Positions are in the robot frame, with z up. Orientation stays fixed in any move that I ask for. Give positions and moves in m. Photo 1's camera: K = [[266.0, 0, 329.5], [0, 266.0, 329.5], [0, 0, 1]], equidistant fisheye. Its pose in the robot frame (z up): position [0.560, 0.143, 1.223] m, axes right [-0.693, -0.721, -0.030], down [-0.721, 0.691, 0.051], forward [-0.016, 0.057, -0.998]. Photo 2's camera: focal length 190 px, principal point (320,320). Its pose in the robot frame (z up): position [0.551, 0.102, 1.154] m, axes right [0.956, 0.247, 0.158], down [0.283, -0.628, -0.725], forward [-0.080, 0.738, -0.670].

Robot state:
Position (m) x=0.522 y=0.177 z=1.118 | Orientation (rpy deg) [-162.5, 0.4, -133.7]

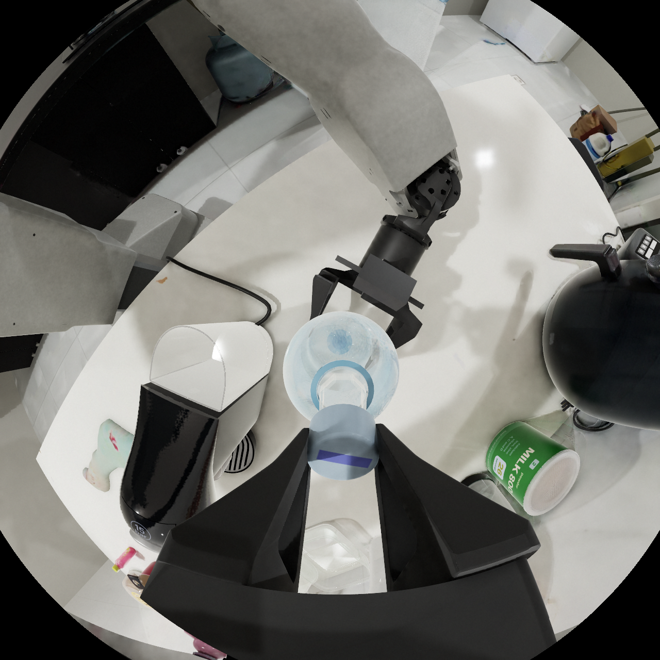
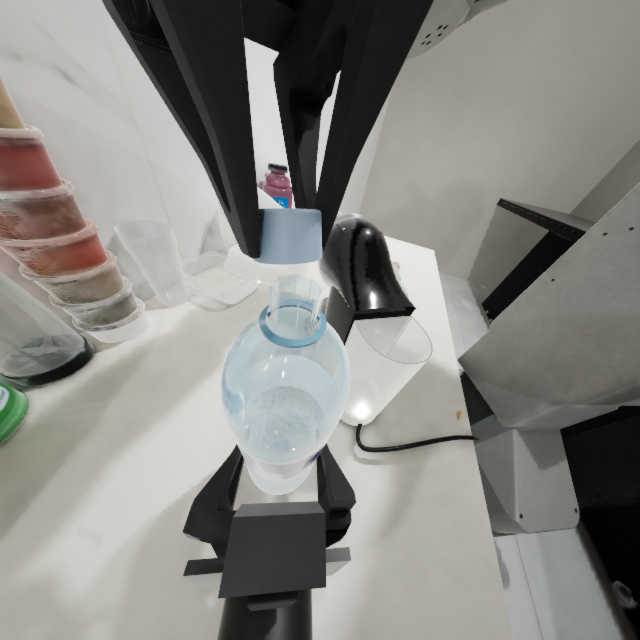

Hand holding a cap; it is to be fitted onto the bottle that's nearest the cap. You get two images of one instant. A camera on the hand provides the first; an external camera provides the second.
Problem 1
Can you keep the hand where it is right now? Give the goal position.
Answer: x=0.522 y=0.177 z=1.118

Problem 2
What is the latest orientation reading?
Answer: [-162.5, 0.4, -133.7]

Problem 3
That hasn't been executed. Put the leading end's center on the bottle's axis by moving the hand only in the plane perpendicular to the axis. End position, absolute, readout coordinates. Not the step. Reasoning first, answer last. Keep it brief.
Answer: Now at x=0.522 y=0.177 z=1.118
Move by x=0.007 y=-0.007 z=0.000
x: 0.522 + 0.007 = 0.529
y: 0.177 - 0.007 = 0.170
z: 1.118 + 0.000 = 1.118
Answer: x=0.529 y=0.170 z=1.118
